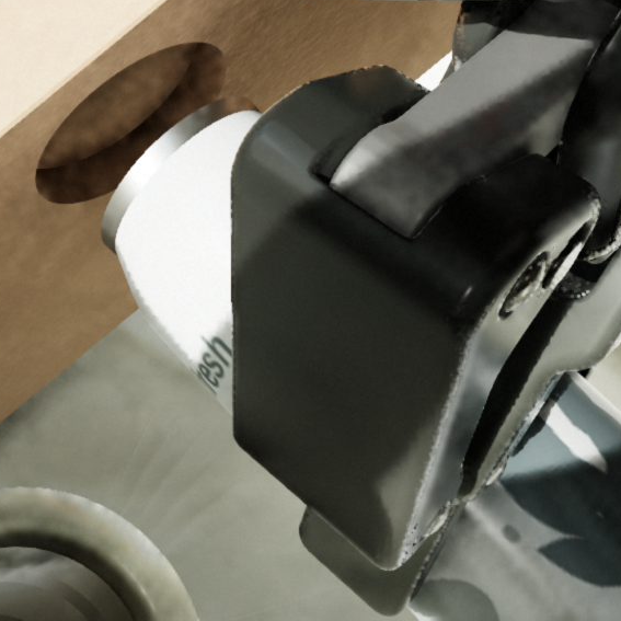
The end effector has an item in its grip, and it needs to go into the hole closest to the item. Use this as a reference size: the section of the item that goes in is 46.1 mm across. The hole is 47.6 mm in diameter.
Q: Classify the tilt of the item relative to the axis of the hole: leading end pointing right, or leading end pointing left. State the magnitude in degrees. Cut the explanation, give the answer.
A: Left, 6°

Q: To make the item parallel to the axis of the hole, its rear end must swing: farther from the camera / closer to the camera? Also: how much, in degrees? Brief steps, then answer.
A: Leading end at [181, 175]
50 mm back along its center line: [353, 348]
If it were straight, that would be at [334, 366]
The difference has a component of 0.8 px closer to the camera
At about 0.6 px/mm, that's 0.8 / 0.6 = 1.3 mm
Its rear end leans asin(1.3 / 50) = 1° that way, so its leading end points farther from the camera
Final answer: Farther, 1°

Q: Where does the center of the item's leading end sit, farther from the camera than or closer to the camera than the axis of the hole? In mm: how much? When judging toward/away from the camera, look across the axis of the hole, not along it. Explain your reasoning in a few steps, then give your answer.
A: Leading end at [181, 175], hole at [134, 126]
Gap along the axis ≈ 13.8 mm
Pushed straight in, it lands at [142, 127]
Its miss has a component of 5.9 px farther from the camera
Scale that way ≈ 1.98 px/mm
Offset = 5.9 / 1.98 = 3.0 mm
Final answer: Farther, 3.0 mm

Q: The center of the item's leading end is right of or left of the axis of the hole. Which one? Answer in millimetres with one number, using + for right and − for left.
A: +1.2
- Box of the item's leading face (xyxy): [100, 96, 255, 250]
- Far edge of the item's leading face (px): [203, 203]
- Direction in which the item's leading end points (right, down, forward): [-0.68, -0.67, 0.31]
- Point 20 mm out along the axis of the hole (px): [191, 198]
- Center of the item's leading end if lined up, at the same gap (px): [173, 175]
